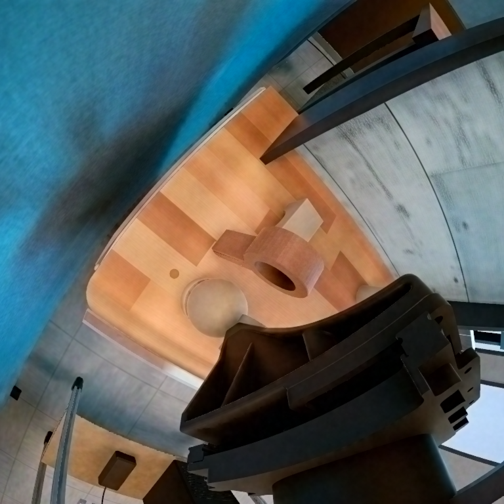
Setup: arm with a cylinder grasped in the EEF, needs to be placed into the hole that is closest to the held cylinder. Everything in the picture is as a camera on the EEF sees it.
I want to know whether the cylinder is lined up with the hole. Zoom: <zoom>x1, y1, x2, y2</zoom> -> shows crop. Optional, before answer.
<zoom>220, 220, 360, 360</zoom>
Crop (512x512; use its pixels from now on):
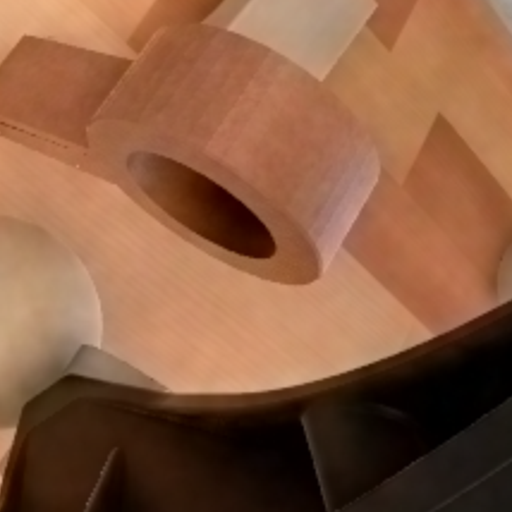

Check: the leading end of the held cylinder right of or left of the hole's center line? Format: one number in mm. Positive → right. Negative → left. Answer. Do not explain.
10

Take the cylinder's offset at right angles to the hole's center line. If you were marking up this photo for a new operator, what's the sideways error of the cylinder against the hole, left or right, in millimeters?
Right, 10 mm

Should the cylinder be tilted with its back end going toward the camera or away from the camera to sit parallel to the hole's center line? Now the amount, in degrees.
Away, 1.1°

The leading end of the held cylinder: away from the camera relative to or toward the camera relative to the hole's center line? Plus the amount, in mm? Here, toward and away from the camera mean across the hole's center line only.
Away, 7 mm
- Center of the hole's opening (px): (199, 207)
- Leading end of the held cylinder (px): (147, 387)
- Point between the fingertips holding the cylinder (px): (107, 432)
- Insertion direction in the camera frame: [0.56, -0.76, 0.33]
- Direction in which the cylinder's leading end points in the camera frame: [0.55, -0.76, 0.35]
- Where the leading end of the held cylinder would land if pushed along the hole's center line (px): (239, 246)
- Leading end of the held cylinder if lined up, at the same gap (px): (101, 351)
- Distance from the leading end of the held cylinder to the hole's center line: 13 mm
